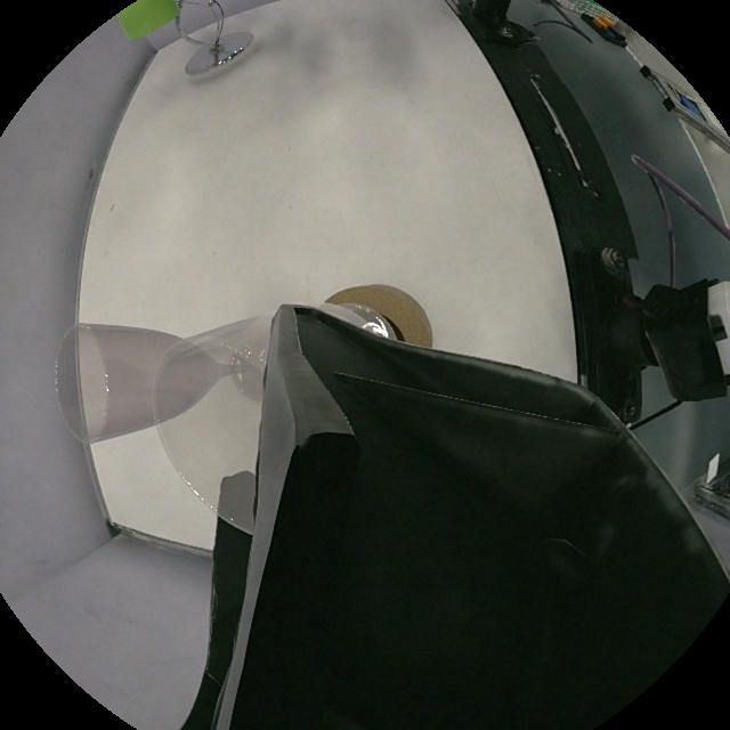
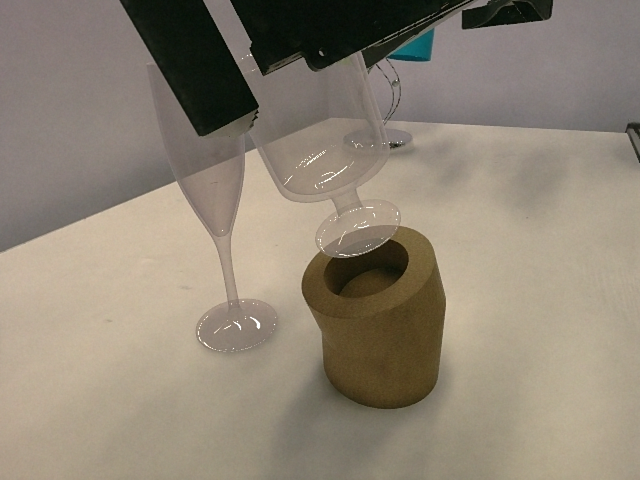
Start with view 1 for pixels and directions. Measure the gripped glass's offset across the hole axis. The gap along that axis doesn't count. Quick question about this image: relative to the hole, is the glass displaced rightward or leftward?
It's displaced leftward.
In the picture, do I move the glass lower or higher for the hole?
Move it lower in the picture.
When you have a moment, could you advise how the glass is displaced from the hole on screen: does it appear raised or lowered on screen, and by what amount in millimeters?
Raised, 7.7 mm
